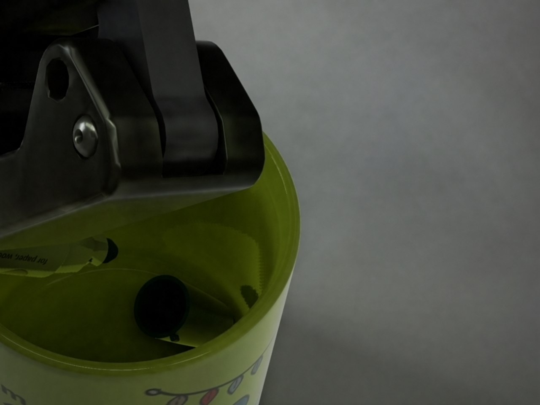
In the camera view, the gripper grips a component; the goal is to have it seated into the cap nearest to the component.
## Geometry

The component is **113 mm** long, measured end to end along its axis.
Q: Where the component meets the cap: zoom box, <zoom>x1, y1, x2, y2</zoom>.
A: <zoom>10, 115, 300, 405</zoom>
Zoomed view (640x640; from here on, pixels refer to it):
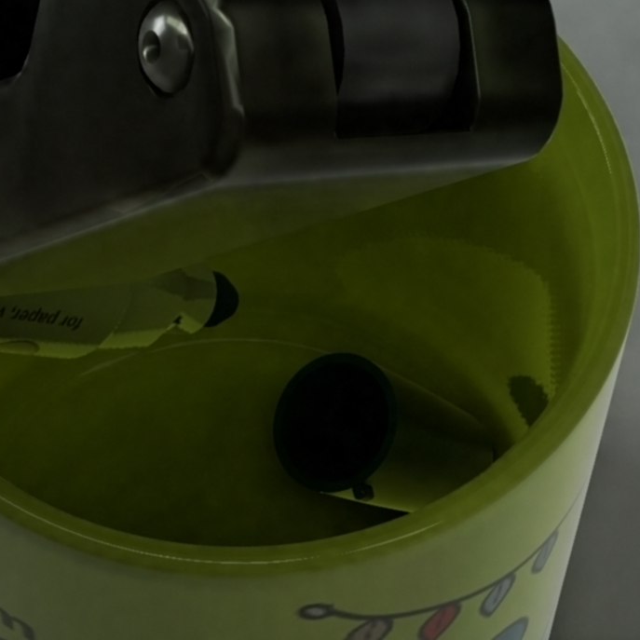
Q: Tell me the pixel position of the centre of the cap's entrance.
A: x=334, y=422
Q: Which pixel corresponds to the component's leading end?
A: x=230, y=301
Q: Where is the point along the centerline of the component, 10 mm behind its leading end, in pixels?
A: x=170, y=292
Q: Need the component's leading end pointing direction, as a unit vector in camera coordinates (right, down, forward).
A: [0.56, 0.13, 0.82]
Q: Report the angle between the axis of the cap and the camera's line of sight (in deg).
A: 31°
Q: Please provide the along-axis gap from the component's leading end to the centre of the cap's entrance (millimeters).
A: 35.7 mm
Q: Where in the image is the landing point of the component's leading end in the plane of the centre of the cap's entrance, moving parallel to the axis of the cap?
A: x=379, y=364
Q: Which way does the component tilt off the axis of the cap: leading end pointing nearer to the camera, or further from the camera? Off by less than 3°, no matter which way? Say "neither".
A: Nearer
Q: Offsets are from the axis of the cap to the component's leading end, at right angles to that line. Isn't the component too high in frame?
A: Yes
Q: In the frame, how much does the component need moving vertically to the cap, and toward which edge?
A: 8.7 mm, toward the bottom edge
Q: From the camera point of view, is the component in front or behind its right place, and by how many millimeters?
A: In front, 3.0 mm
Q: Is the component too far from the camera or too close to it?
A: Too close to the camera, by 3.0 mm.
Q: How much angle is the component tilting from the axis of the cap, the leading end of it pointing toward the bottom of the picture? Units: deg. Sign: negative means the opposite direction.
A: -9
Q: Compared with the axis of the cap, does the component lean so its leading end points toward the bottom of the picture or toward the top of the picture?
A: Up
